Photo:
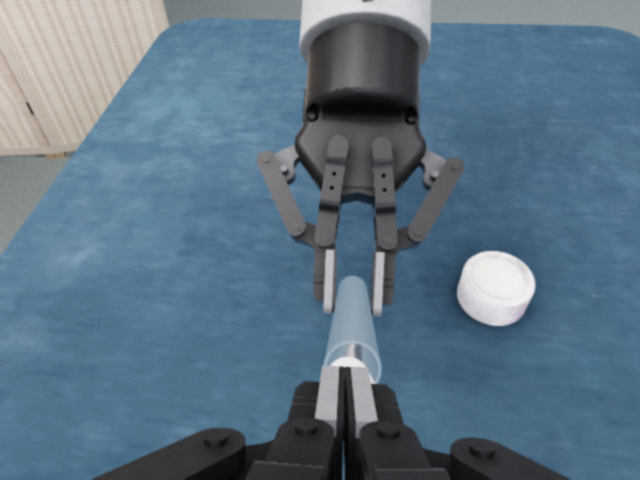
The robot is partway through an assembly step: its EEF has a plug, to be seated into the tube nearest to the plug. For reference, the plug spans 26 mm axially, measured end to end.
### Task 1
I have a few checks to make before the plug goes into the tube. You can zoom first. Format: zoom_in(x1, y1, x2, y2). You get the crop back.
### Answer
zoom_in(270, 310, 390, 430)
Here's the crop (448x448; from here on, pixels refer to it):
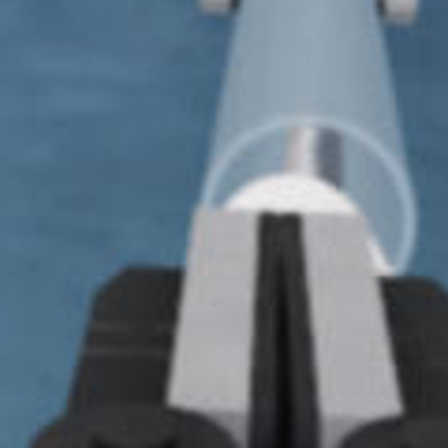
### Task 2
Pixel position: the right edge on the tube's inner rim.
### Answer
(404, 223)
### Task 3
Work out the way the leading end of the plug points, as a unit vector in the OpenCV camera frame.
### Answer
[0.06, -0.03, 1.00]
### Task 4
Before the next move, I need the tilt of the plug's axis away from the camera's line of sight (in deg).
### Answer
17°
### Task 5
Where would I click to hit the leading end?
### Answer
(290, 251)
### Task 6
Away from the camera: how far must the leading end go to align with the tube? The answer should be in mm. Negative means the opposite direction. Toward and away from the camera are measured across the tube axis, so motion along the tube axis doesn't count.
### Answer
-1.6
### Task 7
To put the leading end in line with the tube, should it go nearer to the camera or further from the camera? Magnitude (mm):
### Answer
Nearer, 1.6 mm
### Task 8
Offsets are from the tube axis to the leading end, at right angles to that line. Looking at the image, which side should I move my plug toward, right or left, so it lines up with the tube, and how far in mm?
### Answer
Right, 1.7 mm
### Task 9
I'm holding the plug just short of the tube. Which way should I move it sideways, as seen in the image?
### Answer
Right.
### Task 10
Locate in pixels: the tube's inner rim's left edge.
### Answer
(211, 221)
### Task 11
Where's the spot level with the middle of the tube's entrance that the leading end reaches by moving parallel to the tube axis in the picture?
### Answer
(290, 238)
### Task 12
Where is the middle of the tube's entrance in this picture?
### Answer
(307, 222)
